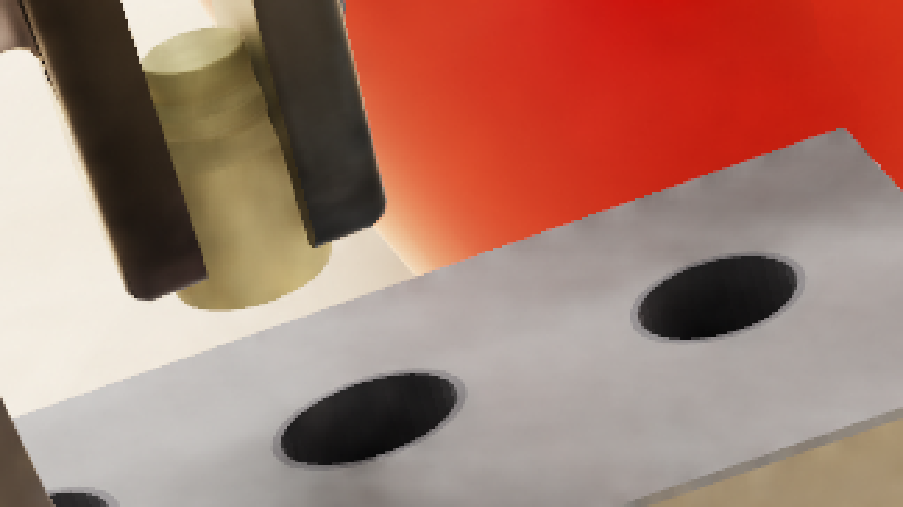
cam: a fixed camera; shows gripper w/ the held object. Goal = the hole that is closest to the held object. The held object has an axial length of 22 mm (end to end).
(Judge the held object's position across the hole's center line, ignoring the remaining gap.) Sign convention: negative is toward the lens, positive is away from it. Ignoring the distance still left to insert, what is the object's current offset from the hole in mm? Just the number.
7.5
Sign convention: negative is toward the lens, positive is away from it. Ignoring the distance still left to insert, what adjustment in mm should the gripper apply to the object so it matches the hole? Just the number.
-7.5
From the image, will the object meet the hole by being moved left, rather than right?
No
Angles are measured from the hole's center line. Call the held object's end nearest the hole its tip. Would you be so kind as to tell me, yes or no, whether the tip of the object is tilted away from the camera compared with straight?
Yes
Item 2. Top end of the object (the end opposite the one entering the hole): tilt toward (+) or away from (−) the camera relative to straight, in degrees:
7°
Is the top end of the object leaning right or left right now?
Right
